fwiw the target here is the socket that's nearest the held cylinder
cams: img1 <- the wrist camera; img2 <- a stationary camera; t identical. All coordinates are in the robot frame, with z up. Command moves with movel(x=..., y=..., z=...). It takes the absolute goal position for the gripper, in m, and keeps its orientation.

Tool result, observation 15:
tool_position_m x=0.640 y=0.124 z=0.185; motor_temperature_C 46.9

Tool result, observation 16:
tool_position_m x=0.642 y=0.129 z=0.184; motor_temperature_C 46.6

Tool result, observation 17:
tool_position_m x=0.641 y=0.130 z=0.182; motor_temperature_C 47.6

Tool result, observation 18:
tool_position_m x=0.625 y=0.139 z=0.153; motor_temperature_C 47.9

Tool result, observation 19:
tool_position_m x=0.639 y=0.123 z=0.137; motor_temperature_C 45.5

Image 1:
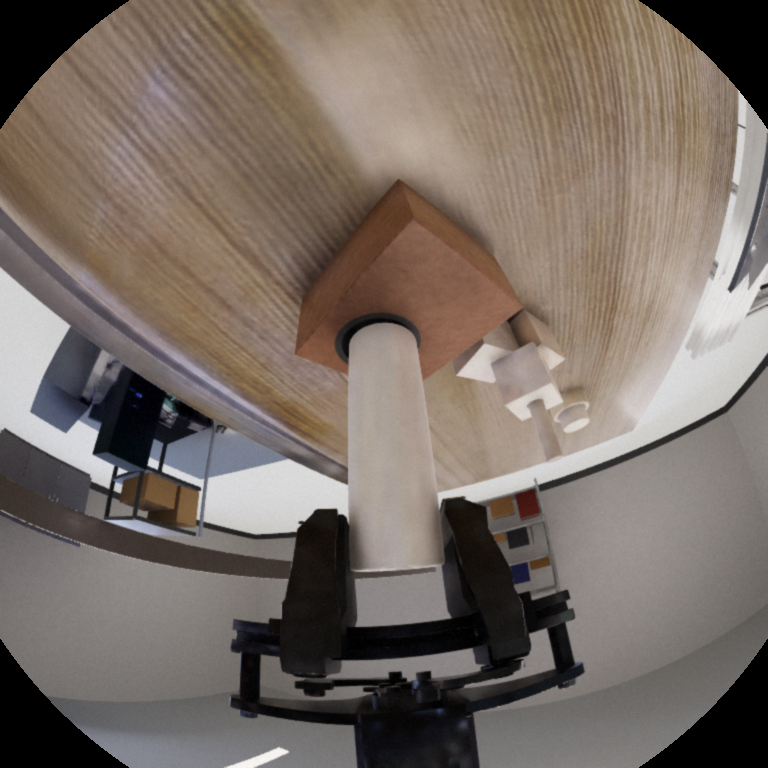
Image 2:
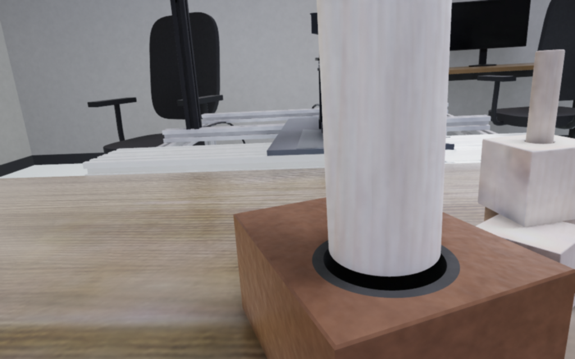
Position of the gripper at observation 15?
x=0.640 y=0.124 z=0.185
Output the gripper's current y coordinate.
0.123
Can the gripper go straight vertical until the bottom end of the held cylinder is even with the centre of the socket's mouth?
movel(x=0.639, y=0.123, z=0.135)
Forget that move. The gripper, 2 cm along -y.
movel(x=0.639, y=0.103, z=0.137)
